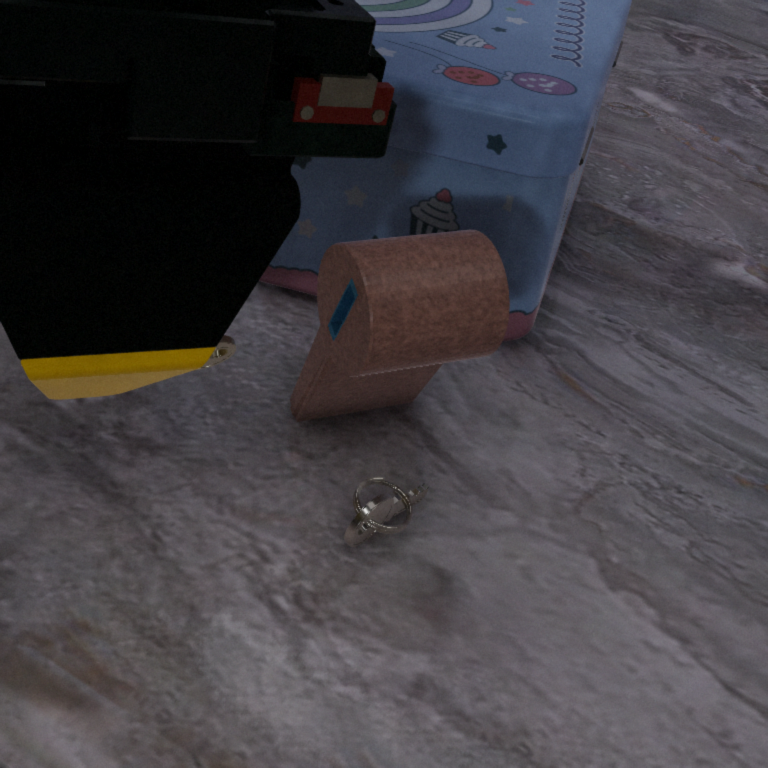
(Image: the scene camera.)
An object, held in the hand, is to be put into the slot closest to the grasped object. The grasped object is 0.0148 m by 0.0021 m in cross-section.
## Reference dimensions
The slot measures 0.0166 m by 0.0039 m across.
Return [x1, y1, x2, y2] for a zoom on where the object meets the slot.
[200, 230, 400, 430]
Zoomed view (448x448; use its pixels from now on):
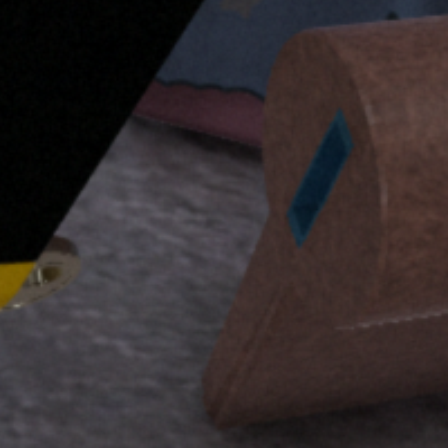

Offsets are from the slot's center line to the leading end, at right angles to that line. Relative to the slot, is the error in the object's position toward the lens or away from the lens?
Away from the lens

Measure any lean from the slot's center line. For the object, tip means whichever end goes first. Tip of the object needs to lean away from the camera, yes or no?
Yes

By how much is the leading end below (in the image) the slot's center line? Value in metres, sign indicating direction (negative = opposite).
0.0044

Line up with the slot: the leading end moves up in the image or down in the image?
up

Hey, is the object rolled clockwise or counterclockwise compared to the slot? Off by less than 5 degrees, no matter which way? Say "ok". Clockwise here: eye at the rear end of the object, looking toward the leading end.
clockwise

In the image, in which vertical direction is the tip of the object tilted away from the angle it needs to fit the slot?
Up

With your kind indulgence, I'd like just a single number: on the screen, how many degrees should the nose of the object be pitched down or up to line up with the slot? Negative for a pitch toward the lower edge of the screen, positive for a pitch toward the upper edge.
-8°

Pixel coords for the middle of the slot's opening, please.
[318, 180]

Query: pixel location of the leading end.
[79, 256]

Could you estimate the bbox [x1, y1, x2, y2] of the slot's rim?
[292, 119, 347, 238]

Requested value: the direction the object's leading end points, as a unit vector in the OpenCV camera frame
[0.94, -0.27, 0.18]

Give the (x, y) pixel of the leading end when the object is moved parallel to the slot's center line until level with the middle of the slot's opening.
[310, 224]
